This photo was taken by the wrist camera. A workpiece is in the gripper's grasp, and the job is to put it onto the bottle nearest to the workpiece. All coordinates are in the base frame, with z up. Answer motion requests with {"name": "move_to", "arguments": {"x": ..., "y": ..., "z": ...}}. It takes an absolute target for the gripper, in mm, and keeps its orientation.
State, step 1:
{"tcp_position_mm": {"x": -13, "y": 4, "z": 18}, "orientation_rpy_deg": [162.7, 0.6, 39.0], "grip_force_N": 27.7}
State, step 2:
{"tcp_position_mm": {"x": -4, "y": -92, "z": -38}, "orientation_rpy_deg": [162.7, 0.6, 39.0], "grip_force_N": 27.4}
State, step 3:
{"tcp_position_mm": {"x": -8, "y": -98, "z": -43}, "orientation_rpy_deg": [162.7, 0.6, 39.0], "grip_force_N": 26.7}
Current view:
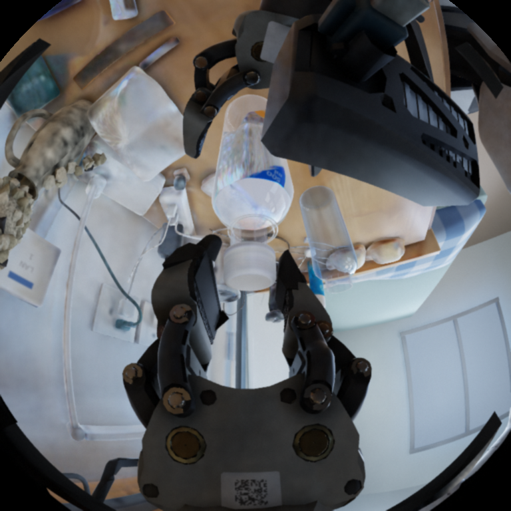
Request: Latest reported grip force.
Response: 26.7 N
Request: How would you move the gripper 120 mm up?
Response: {"name": "move_to", "arguments": {"x": -8, "y": -98, "z": 77}}
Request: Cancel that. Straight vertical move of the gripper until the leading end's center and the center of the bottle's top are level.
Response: {"name": "move_to", "arguments": {"x": -8, "y": -98, "z": -50}}
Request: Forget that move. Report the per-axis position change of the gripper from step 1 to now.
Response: {"x": 5, "y": -102, "z": -61}
